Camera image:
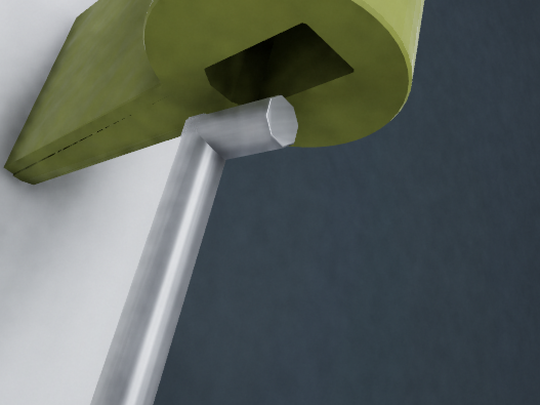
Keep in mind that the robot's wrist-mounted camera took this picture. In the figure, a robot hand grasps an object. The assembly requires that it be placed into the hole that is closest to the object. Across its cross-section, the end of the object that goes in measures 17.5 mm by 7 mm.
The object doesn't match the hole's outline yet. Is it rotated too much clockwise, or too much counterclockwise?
It's rotated too much clockwise.

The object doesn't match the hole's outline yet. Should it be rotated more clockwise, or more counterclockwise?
It should be rotated more counterclockwise.

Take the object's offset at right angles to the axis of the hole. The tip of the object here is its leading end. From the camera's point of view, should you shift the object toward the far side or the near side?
The near side

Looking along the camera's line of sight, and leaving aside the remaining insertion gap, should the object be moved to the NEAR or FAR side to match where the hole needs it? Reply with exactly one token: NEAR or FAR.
NEAR

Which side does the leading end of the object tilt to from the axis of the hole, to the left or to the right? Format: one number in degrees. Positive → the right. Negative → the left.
0

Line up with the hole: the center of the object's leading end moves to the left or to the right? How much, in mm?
3 mm right

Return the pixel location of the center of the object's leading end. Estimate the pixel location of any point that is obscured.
(240, 112)

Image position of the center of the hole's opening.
(271, 72)

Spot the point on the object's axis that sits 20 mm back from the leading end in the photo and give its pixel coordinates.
(204, 234)

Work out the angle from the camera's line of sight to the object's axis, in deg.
57

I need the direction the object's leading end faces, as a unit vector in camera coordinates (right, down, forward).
[0.26, -0.83, 0.49]

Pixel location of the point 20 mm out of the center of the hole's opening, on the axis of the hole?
(237, 193)

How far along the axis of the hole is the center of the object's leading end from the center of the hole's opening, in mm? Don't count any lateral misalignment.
4 mm

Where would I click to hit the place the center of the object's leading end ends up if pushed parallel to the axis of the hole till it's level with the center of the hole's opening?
(247, 89)

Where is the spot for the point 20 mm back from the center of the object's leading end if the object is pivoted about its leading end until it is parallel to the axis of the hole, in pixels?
(203, 234)
